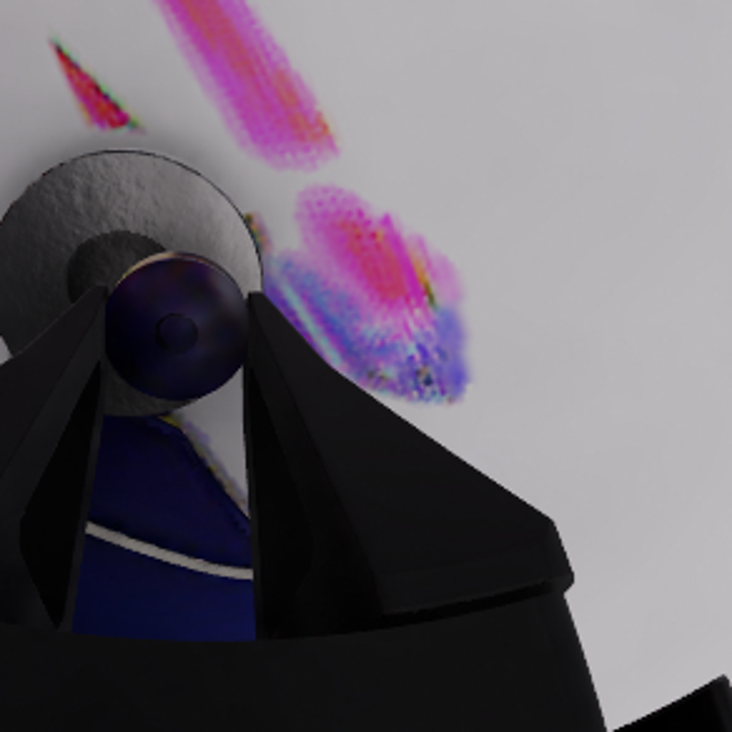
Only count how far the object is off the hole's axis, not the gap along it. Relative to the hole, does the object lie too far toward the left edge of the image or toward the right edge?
It lies too far toward the right edge.
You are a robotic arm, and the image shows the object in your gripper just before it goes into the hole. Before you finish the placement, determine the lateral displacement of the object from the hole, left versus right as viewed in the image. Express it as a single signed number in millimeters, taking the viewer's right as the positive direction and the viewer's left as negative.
+12.8 mm
